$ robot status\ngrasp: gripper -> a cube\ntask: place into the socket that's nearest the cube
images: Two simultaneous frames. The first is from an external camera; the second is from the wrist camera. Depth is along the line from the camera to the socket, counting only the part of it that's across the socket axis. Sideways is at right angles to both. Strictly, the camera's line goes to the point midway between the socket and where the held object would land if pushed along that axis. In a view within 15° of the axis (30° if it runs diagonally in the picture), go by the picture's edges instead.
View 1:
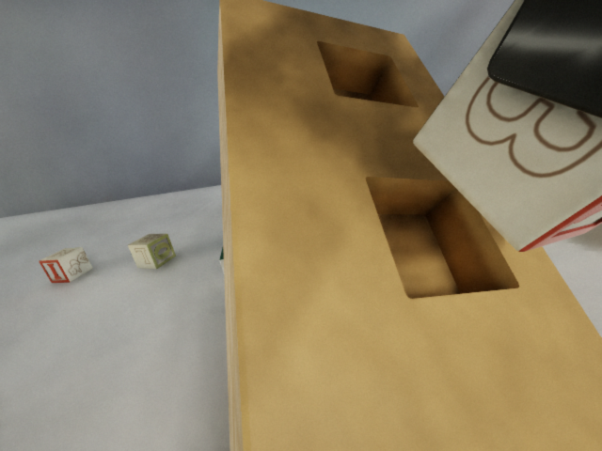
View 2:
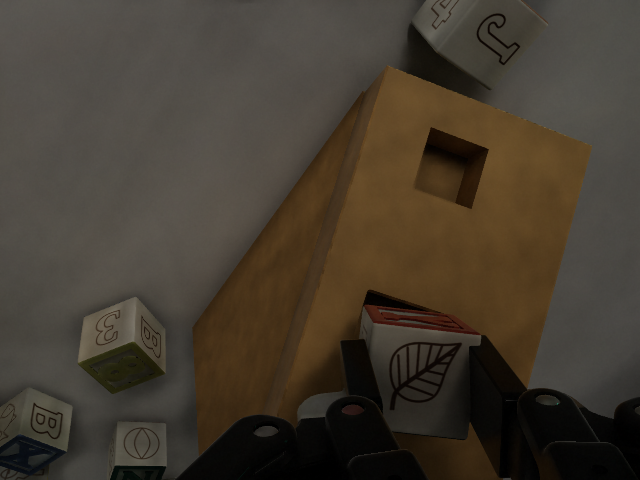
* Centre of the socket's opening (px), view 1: [439, 229]
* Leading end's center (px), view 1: [495, 188]
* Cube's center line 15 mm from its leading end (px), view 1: [563, 128]
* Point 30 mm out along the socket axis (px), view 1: [556, 140]
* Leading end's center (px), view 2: [403, 355]
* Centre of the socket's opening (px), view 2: [397, 348]
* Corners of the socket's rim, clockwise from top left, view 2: [367, 288], [454, 316], [427, 407], [339, 381]
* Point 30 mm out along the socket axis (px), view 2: [428, 360]
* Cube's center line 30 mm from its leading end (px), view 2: [420, 382]
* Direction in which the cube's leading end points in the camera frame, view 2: [-0.02, -0.05, 1.00]
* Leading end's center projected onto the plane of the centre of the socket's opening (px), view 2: [389, 349]
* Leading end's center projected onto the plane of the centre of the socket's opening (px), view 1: [446, 225]
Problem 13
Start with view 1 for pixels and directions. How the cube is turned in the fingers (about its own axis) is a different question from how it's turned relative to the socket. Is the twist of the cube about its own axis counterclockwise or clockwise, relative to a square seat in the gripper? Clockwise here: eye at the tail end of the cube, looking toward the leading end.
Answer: Clockwise
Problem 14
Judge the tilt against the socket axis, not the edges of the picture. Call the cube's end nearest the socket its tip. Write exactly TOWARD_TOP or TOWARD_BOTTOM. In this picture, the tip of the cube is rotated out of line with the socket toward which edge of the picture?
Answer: TOWARD_BOTTOM
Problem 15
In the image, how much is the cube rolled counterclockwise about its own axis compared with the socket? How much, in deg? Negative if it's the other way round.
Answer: 12
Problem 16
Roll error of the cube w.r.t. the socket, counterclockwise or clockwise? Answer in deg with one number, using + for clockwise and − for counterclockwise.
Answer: -12
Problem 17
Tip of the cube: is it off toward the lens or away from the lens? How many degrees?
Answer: Toward the lens, 10°
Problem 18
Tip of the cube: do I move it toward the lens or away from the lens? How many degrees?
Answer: Away from the lens, 10°
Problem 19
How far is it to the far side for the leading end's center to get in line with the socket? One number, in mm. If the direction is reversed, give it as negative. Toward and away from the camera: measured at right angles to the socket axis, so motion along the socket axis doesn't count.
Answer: -3.1
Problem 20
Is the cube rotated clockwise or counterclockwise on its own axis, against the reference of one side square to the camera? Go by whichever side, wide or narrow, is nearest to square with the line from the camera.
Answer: Clockwise
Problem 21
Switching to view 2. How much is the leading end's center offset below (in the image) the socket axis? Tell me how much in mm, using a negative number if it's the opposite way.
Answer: 1.4
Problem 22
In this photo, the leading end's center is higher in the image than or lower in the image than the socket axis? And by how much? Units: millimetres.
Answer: Lower, 1.4 mm
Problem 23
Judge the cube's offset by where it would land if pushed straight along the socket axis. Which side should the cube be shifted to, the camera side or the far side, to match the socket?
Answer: The far side, 2.8 mm.
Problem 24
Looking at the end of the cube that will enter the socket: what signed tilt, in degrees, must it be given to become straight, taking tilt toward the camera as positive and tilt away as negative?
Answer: 6°
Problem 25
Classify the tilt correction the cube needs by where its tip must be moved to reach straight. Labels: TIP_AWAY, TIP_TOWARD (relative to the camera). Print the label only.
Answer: TIP_TOWARD
